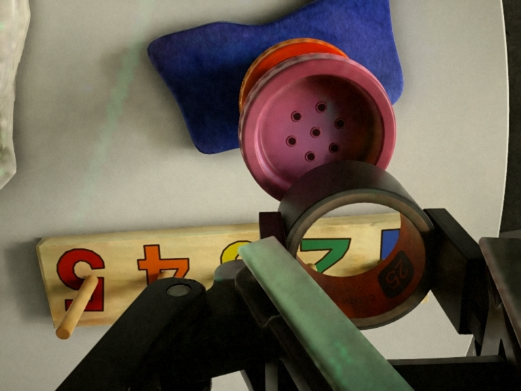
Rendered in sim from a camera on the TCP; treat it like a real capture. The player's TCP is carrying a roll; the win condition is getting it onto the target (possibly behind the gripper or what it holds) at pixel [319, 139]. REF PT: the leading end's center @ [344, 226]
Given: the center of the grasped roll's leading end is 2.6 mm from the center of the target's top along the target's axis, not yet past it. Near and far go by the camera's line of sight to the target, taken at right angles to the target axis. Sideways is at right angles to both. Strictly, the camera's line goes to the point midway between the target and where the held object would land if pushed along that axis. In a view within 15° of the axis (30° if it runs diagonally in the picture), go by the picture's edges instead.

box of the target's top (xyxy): [242, 60, 396, 210]
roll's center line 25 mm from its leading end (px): [360, 261]
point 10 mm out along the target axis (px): [323, 147]
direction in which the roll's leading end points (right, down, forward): [-0.04, -0.35, 0.94]
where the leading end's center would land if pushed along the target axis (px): [343, 223]
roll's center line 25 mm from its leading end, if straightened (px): [359, 261]
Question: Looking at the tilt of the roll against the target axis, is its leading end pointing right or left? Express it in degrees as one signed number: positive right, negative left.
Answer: 0
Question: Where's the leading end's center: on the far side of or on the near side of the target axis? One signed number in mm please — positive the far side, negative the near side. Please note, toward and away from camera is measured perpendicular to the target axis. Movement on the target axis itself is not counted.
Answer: 30.3
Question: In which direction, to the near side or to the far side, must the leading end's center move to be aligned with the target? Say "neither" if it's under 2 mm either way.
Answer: near side
